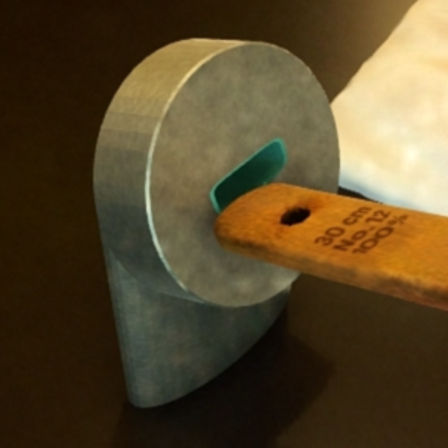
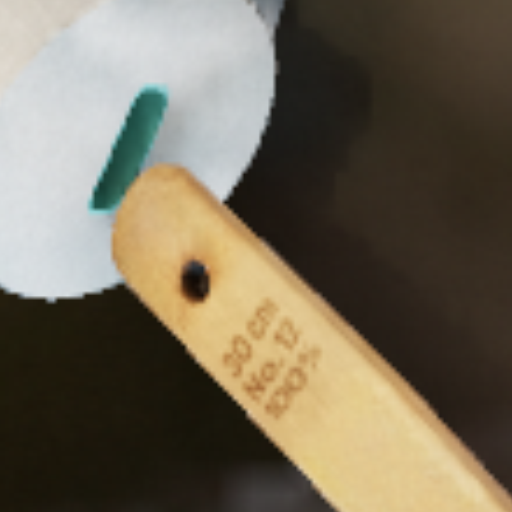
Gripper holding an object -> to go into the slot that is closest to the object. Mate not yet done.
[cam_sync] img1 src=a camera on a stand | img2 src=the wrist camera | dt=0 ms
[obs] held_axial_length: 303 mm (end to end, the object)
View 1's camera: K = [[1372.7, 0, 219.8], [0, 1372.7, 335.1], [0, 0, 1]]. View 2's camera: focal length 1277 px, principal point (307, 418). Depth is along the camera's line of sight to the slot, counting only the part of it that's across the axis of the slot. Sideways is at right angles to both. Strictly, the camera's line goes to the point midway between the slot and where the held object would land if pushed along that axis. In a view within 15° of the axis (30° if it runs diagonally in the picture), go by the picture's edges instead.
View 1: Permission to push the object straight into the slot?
Not yet. Shift the object 8.5 mm toward the top of the picture and 4.3 mm away from the viewer. Then slide it straight in.
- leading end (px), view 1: (237, 213)
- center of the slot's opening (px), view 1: (250, 177)
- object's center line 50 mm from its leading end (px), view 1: (404, 251)
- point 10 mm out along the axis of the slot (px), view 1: (281, 182)
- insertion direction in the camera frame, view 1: [-0.67, -0.19, 0.72]
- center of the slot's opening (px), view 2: (129, 151)
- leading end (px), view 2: (135, 202)
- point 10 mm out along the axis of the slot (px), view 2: (166, 187)
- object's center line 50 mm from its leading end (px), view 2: (327, 402)
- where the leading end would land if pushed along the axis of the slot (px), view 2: (128, 195)
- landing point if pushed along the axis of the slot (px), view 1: (231, 212)
